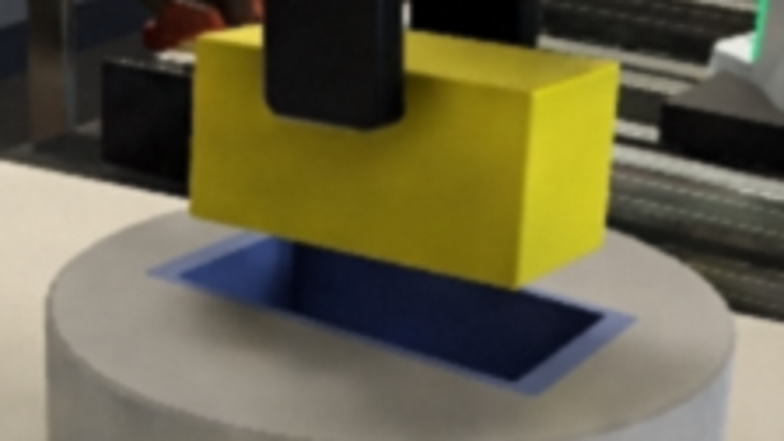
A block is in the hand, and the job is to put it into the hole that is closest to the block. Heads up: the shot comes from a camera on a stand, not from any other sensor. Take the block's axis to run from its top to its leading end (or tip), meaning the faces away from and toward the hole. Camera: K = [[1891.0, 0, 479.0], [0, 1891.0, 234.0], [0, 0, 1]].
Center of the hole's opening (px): [394, 296]
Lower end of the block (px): [398, 233]
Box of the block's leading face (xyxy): [185, 186, 614, 291]
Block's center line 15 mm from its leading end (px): [402, 138]
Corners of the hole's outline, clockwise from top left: [173, 275], [296, 225], [617, 318], [510, 382]
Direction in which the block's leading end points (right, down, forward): [-0.05, 0.97, 0.25]
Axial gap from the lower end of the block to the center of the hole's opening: 10 mm
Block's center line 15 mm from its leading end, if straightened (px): [403, 141]
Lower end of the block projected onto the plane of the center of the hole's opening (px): [395, 296]
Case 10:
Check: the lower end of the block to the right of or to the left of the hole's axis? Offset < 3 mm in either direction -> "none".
none
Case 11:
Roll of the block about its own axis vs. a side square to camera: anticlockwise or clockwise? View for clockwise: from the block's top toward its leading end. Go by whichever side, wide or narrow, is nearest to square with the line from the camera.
Clockwise
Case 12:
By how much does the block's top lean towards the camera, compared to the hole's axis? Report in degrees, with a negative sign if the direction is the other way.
-5
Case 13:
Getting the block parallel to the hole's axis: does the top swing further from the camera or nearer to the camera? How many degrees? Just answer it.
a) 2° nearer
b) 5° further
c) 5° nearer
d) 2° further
c
